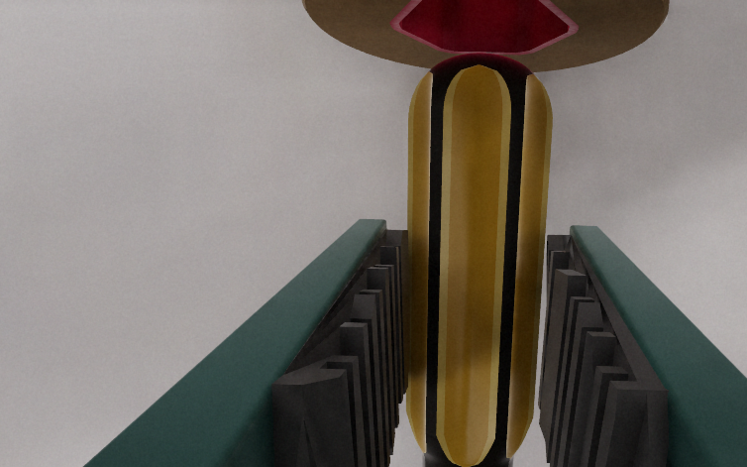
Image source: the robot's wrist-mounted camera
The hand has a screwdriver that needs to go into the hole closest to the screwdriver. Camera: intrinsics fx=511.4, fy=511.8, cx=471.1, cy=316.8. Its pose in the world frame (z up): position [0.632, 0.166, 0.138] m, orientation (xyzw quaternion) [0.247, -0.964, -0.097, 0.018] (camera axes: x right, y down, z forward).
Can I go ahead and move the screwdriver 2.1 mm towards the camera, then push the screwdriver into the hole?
Not yet. That move goes the wrong way. Move the screwdriver 2.1 mm away from the camera. Then guide it straight in.

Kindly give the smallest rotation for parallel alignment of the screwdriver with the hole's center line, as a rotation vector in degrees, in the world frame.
[1, 0, 0]

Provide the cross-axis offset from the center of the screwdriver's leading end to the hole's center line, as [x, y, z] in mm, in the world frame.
[0.0, 0.0, -2.1]

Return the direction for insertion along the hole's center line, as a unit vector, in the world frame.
[0.45, -0.89, 0.00]

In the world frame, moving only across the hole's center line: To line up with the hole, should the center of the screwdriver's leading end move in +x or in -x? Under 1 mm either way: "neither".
neither

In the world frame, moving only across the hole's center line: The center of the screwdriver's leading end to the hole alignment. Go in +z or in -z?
-z
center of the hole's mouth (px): [483, 27]
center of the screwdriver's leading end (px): [482, 57]
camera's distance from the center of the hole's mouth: 8.4 cm
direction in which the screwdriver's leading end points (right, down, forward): [0.03, -0.98, -0.22]
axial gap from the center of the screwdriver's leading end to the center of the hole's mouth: 4.5 mm
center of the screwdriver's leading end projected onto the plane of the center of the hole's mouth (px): [483, 22]
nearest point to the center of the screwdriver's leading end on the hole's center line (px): [482, 61]
